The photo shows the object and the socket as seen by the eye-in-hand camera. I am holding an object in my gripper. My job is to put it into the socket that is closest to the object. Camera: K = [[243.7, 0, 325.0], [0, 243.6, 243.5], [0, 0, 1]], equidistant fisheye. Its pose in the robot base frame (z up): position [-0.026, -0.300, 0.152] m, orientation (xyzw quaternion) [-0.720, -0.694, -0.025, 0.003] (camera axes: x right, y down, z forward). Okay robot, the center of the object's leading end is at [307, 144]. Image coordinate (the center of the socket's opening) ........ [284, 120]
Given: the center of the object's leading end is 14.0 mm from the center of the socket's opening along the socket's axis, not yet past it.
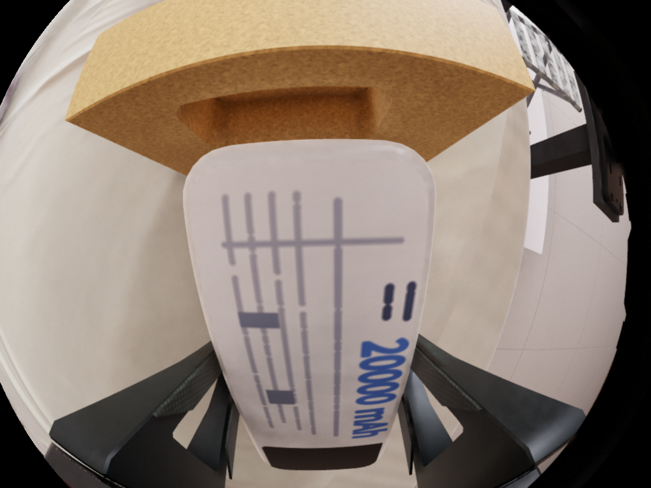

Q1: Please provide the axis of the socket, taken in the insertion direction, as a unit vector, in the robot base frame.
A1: [-1.00, 0.00, 0.00]
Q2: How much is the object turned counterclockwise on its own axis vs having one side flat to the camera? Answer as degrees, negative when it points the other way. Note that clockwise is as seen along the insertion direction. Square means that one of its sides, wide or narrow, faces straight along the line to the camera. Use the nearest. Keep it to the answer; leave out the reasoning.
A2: 2
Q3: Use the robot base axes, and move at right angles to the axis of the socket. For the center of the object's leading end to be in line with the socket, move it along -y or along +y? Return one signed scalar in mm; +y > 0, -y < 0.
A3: -8.4
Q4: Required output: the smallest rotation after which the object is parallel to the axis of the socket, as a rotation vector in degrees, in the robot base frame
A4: [0, -15, 0]
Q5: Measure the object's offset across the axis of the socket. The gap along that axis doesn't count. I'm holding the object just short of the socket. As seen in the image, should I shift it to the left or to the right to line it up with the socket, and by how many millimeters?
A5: To the left, 7.6 mm
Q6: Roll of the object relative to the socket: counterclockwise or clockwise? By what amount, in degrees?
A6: 0 degrees
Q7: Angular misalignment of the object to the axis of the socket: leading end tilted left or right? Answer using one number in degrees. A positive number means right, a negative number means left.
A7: -1
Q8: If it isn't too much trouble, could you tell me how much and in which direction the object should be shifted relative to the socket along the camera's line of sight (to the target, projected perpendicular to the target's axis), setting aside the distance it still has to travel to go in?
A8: 11.0 mm away from the camera
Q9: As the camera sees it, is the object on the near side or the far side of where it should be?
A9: the near side
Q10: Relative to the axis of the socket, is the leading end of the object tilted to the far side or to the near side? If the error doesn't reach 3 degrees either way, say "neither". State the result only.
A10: Near side
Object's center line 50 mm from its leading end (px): [313, 299]
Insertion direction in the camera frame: [-0.04, -1.00, -0.03]
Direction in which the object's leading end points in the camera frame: [-0.02, -0.96, -0.28]
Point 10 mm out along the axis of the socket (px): [283, 146]
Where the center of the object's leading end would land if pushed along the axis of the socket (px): [307, 104]
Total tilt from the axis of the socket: 15 degrees
